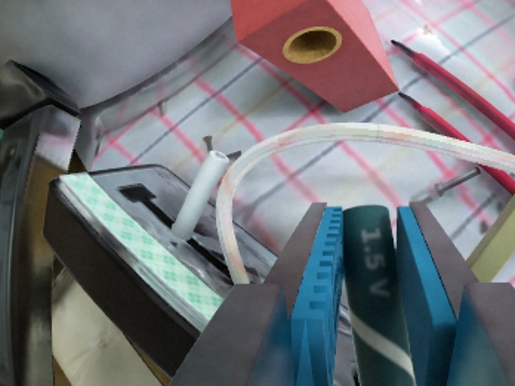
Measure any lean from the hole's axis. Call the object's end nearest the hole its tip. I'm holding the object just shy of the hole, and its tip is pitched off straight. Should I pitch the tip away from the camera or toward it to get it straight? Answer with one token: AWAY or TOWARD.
TOWARD

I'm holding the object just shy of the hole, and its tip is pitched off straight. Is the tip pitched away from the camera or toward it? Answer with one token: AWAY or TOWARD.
AWAY

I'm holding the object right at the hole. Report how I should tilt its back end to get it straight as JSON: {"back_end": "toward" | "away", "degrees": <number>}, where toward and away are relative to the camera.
{"back_end": "away", "degrees": 5}

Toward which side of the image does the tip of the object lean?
Right

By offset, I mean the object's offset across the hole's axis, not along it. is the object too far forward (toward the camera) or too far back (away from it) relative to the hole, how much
too far forward, 1.7 mm

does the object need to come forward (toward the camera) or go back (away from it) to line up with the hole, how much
back, 1.7 mm
